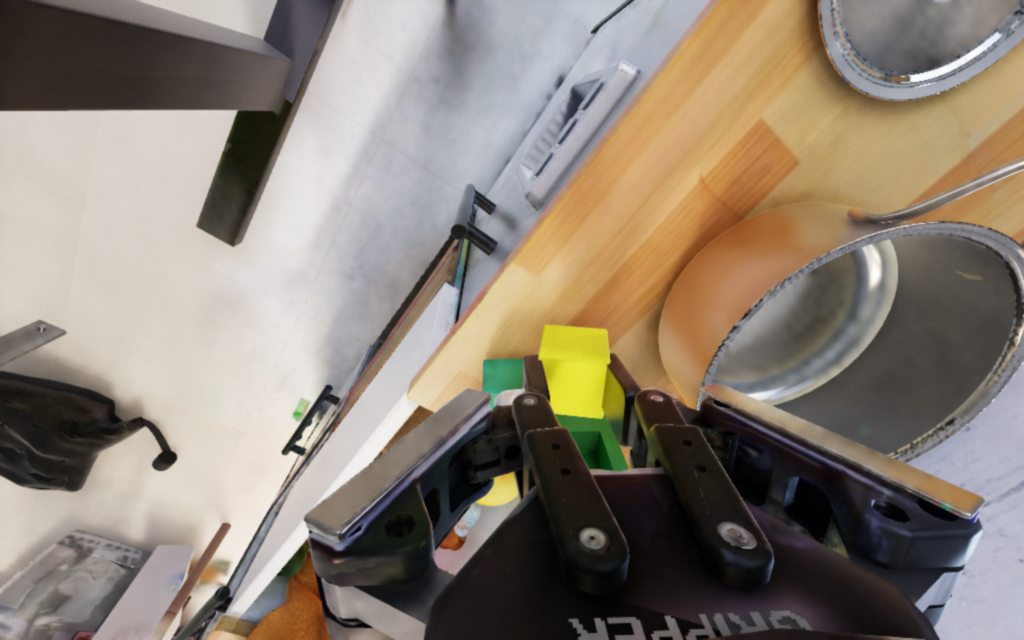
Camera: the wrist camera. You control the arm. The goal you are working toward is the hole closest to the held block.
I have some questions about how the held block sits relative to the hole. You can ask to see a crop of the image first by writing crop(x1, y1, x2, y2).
crop(490, 310, 750, 570)
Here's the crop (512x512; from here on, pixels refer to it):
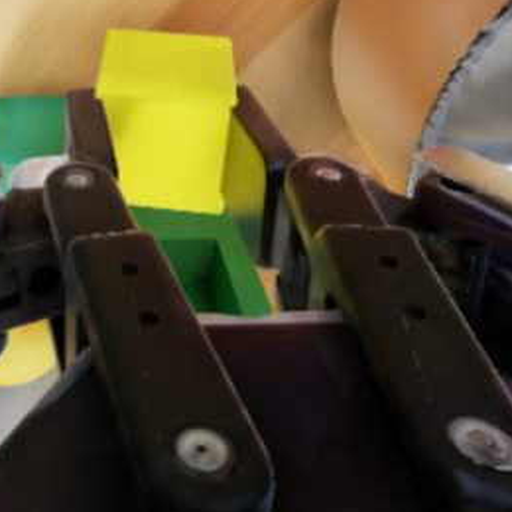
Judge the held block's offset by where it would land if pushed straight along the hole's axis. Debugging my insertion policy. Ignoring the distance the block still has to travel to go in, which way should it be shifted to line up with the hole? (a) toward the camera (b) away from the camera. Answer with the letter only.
b
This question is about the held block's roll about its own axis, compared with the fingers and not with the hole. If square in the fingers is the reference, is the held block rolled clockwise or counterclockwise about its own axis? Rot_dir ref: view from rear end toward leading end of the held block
clockwise
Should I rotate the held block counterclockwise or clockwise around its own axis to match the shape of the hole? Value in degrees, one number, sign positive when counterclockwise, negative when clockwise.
12
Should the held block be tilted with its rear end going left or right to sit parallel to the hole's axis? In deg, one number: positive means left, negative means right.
-1
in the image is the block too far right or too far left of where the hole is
too far left
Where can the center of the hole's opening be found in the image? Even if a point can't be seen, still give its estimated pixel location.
[174, 280]
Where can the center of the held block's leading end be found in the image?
[158, 167]
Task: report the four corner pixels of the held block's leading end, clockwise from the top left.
[102, 126], [218, 136], [223, 217], [90, 202]
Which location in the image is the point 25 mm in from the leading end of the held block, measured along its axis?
[165, 79]
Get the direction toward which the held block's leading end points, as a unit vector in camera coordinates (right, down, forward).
[0.00, 0.88, 0.47]
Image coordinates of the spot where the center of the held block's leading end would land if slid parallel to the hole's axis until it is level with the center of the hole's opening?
[144, 294]
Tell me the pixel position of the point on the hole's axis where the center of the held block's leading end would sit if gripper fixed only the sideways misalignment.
[191, 155]
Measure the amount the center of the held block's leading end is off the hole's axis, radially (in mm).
10.0 mm
